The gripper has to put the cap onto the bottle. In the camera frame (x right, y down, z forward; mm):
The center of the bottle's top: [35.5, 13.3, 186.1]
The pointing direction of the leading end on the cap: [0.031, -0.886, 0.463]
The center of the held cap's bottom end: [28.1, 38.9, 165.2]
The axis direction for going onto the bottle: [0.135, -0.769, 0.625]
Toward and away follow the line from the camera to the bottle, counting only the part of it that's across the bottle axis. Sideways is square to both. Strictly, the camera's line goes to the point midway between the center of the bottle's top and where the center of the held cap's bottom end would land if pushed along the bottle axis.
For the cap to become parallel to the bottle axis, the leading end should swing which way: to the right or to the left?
Right
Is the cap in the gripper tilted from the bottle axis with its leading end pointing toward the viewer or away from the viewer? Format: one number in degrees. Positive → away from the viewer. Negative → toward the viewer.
-12
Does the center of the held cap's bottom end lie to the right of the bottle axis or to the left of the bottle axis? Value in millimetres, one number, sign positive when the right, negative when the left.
-3
